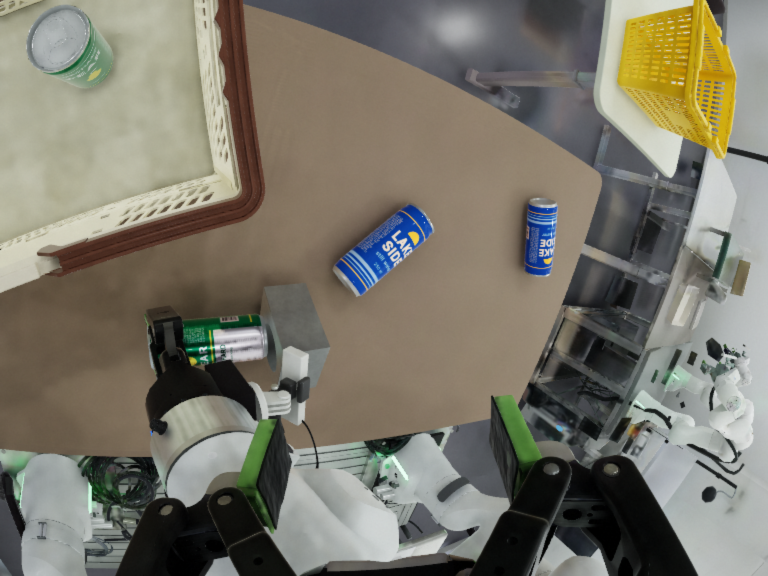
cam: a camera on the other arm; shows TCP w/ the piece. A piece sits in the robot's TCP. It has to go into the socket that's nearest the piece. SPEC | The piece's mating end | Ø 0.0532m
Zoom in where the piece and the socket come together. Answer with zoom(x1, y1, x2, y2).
zoom(170, 270, 320, 420)
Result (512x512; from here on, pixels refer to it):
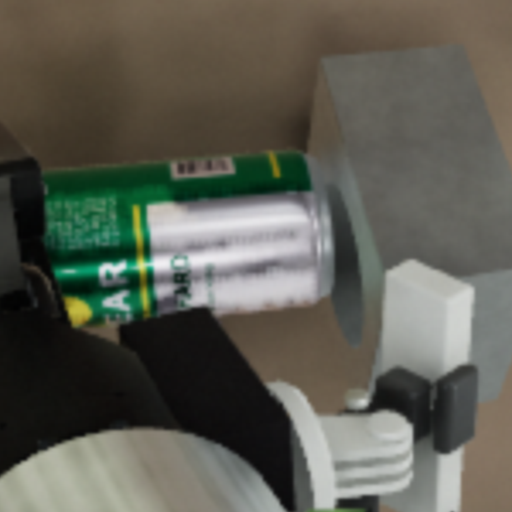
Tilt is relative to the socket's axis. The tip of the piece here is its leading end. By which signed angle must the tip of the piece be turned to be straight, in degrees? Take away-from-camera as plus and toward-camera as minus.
+3°
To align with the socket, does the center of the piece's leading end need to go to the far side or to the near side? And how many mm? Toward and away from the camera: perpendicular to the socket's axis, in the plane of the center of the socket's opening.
Unclear from this view: somewhere between 9.0 mm to the near side and 15.0 mm to the far side. A closer look or another angle would help.
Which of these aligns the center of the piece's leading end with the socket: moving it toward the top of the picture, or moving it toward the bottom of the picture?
down
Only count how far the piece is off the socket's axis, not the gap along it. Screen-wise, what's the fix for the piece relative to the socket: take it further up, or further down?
Take it further down on the screen.
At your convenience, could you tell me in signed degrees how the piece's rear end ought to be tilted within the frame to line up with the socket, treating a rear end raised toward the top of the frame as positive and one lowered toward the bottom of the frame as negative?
-2°
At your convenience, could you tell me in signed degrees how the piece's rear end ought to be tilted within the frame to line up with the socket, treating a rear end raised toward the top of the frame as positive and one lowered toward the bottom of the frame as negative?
-2°
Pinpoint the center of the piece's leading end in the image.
(321, 225)
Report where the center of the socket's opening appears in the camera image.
(341, 264)
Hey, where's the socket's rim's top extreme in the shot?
(328, 180)
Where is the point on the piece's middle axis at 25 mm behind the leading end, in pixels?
(249, 232)
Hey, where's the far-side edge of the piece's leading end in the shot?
(311, 227)
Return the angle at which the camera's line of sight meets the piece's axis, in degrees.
81
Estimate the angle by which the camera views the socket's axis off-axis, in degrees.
78
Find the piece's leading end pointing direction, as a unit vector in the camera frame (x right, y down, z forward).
[0.89, -0.06, 0.45]
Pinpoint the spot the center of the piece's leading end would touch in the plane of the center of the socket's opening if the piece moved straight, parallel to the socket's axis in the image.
(331, 224)
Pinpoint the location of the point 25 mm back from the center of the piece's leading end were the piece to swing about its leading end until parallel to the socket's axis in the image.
(250, 234)
